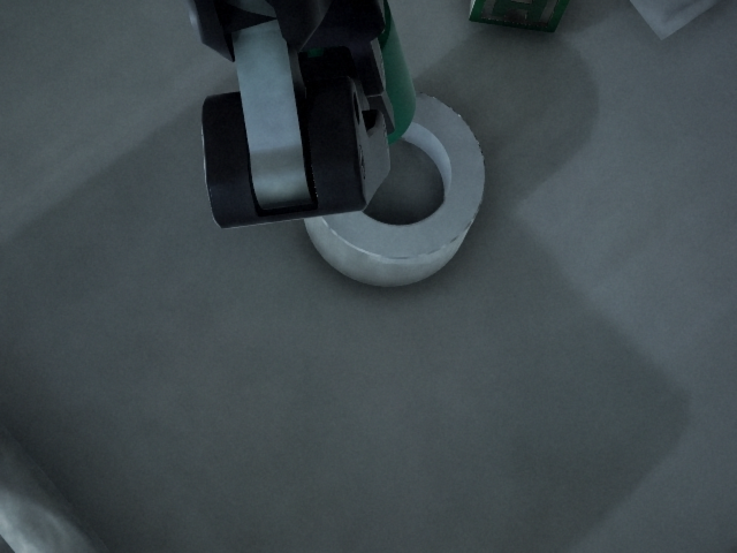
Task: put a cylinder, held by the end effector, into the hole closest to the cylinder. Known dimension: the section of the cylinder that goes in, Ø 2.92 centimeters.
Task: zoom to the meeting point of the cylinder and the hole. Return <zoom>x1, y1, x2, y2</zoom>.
<zoom>240, 0, 560, 320</zoom>
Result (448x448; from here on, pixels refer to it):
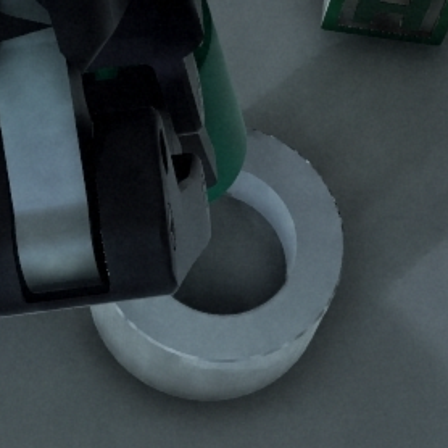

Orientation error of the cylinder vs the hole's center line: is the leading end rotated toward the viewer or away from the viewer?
Away

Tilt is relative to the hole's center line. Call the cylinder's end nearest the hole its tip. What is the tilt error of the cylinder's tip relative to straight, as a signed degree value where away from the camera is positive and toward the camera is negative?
+6°

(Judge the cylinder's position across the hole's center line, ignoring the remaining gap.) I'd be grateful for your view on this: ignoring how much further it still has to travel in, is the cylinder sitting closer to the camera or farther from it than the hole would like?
farther

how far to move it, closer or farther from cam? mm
closer, 9.6 mm
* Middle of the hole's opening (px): (219, 239)
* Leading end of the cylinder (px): (177, 144)
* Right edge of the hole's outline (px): (296, 258)
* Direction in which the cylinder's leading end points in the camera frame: [0.15, 0.20, 0.97]
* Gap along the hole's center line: 21.3 mm
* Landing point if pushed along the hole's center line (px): (169, 183)
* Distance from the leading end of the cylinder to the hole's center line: 16.2 mm
